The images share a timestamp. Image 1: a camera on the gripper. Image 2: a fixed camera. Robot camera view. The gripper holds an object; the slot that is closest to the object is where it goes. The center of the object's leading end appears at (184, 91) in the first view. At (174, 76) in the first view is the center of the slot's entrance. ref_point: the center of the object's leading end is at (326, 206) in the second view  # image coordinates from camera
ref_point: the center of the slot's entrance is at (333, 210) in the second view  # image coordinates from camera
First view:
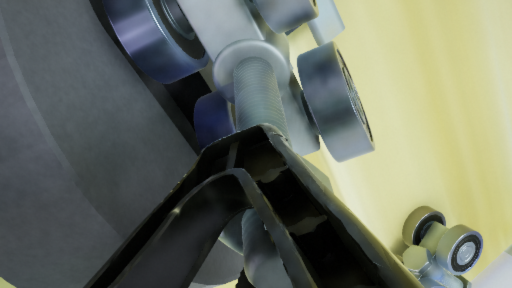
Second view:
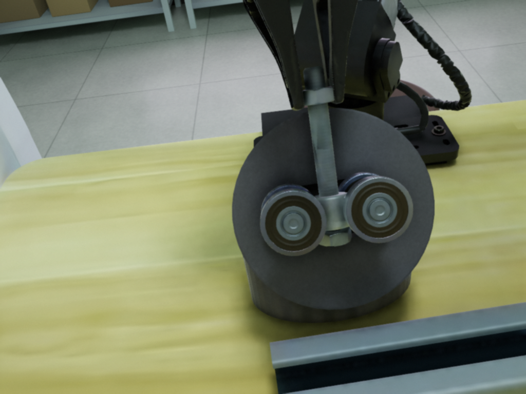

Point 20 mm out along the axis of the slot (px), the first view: (231, 49)
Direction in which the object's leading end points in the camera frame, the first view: [-0.89, 0.34, 0.29]
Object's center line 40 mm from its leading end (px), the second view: (334, 215)
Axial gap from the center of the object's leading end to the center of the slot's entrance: 1.3 mm
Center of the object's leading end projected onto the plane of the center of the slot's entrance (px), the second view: (325, 206)
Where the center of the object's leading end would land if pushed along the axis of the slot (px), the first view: (180, 93)
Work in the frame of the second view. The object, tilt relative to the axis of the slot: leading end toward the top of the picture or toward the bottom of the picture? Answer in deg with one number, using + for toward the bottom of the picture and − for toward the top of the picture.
-0.9
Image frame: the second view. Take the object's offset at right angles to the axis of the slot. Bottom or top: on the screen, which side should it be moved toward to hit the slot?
bottom
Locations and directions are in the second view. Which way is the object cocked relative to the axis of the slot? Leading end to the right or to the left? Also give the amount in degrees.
Right, 1.3 degrees
